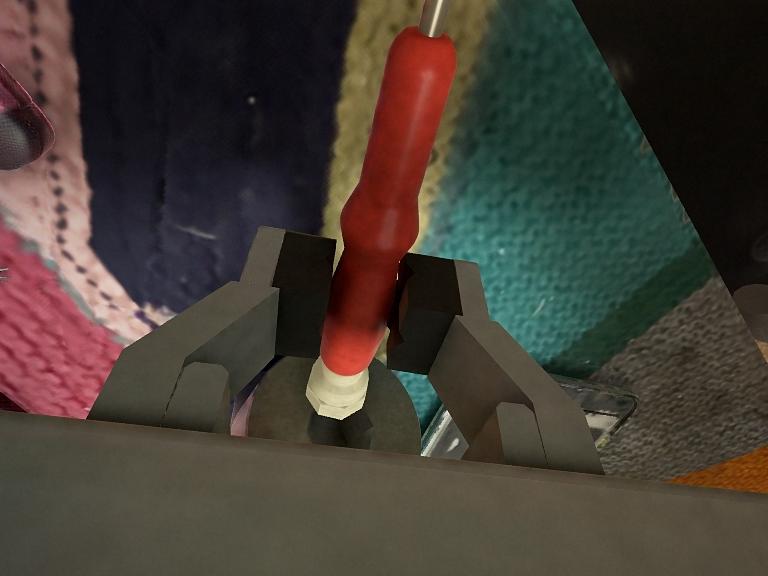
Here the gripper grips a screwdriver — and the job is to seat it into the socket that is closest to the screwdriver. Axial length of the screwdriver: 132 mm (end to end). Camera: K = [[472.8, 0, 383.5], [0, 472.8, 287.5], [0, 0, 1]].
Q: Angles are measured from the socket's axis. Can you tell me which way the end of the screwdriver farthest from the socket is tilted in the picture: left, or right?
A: Left
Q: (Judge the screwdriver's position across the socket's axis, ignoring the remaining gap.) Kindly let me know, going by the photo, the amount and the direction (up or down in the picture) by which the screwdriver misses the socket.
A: Up, 8.2 mm
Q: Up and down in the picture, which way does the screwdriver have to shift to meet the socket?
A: Down
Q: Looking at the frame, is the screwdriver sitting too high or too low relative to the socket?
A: Too high
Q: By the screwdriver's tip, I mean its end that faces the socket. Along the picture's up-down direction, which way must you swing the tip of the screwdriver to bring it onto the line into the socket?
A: Upward
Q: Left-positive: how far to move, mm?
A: -3.4 mm
